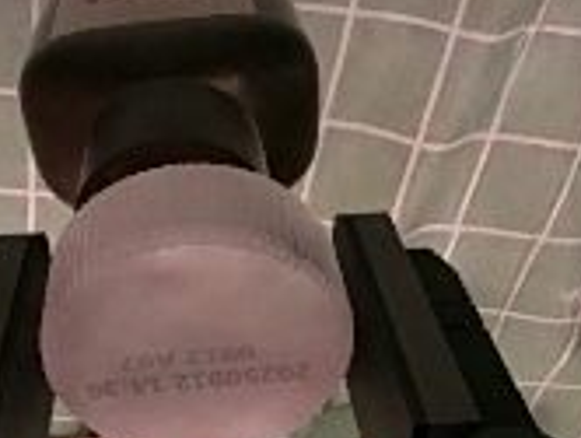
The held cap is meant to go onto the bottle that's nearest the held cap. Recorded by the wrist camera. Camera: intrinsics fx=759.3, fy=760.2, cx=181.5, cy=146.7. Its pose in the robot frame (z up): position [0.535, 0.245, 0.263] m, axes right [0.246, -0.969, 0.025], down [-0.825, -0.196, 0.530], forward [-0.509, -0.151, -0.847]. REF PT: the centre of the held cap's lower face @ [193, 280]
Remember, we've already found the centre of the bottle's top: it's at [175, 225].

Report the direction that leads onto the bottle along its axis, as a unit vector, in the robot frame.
[0.00, 0.00, -1.00]
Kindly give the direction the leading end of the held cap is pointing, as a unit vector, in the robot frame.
[0.00, 0.00, -1.00]
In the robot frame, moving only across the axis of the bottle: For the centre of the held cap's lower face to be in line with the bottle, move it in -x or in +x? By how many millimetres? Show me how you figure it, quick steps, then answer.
Move right ≈ -2.4 mm, along [0.28, -0.96, 0.00]
Move away from the camera ≈ 4.3 mm, along [-0.96, -0.28, 0.00]
x: -2.4 × 0.28 + 4.3 × -0.96 = -4.8 mm
Answer: -x, 4.8 mm
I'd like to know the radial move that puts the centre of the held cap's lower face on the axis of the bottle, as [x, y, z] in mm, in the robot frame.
[-4.8, 1.2, 0.0]
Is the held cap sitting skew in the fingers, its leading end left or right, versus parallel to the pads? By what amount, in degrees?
0 degrees
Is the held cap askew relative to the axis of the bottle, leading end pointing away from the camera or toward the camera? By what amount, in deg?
0 degrees
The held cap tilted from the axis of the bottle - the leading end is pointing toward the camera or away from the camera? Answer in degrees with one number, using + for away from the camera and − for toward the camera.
0
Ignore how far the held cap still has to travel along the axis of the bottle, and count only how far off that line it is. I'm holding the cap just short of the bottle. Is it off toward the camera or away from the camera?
It's off toward the camera.
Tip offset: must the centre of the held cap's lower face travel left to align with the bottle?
yes
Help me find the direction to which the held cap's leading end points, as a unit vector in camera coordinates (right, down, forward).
[-0.02, -0.53, 0.85]
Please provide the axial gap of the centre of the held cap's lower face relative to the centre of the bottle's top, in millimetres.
18.7 mm
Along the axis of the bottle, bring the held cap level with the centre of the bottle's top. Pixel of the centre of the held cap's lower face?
[189, 204]
